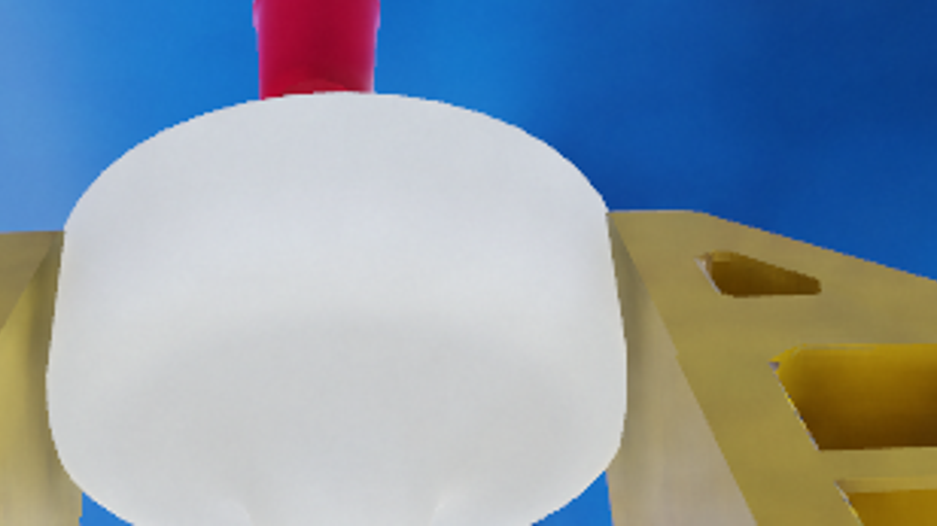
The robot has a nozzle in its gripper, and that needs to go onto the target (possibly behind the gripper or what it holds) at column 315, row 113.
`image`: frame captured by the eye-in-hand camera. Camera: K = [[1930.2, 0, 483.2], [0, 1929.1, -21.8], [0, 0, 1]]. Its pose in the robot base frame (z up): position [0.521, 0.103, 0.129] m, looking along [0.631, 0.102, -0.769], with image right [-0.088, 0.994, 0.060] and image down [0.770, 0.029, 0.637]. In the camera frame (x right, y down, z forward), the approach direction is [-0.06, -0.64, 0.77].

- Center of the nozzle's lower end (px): [341, 268]
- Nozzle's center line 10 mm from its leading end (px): [342, 420]
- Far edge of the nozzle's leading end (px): [340, 412]
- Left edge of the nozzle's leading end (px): [60, 270]
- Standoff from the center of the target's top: 12.6 mm

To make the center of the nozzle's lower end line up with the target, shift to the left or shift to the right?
Left

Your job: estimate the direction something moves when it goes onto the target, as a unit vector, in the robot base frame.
[0.00, 0.00, -1.00]

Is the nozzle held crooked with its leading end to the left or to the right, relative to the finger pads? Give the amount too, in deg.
0°

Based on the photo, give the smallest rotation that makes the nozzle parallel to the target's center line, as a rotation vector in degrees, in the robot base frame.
[0, -7, 0]

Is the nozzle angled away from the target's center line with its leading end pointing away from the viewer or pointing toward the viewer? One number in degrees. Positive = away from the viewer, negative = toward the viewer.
-7
